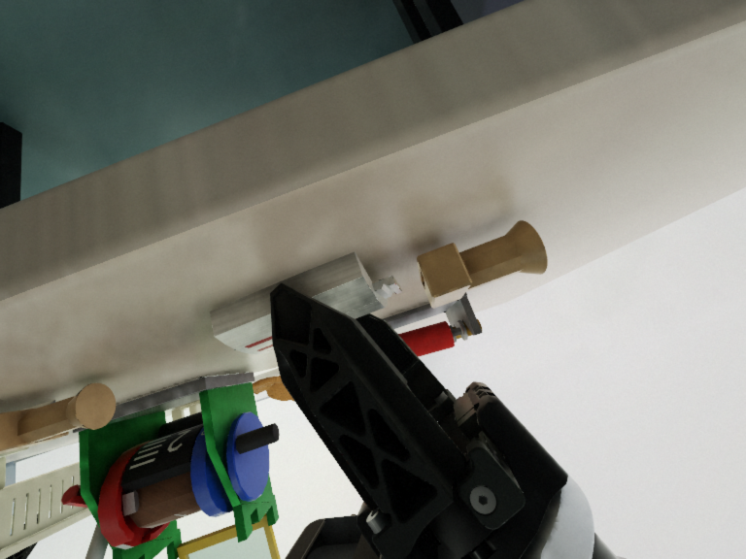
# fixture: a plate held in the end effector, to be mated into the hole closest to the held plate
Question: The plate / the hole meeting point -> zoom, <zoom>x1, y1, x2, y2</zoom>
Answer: <zoom>230, 100, 520, 390</zoom>
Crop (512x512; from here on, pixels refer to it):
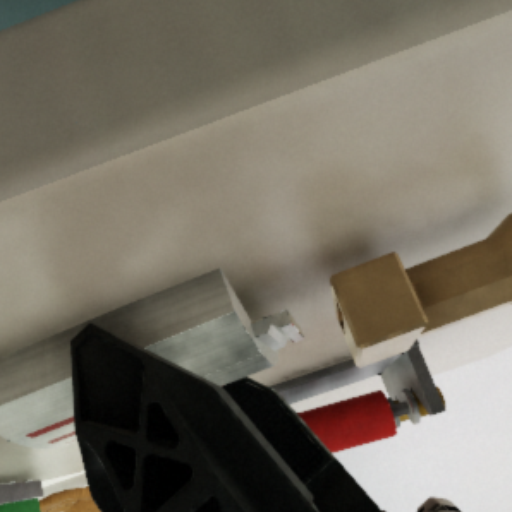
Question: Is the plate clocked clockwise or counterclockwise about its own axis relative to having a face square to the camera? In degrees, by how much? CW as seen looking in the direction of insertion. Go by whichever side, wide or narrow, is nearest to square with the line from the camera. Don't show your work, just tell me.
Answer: 12° counterclockwise
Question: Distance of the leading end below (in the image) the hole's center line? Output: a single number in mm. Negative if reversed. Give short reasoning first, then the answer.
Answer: Leading end at (296,325), hole at (340,318)
Gap along the axis ≈ 10.2 mm
Pushed straight in, it lands at (337,310)
Its miss has a component of 8.3 px up in the image
Scale that way ≈ 4.26 px/mm
Offset = 8.3 / 4.26 = 1.9 mm
So: -1.9
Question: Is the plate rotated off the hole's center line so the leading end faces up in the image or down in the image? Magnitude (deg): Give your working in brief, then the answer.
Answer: Leading end at (296,325)
50 mm back along its center line: (110,398)
If it were straight, that would be at (106,394)
The difference has a component of 5.2 px down in the image
At about 4.01 px/mm, that's 5.2 / 4.01 = 1.3 mm
Its tail end leans asin(1.3 / 50) = 1° that way, so its leading end points up in the image
So: 1° up
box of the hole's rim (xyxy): [336, 298, 344, 334]
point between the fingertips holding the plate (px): (140,345)
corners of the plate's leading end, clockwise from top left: (286,308), (300,327), (304,339), (292,323)
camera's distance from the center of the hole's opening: 11.9 cm
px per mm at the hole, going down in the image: 4.3
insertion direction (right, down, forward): [0.93, -0.34, -0.11]
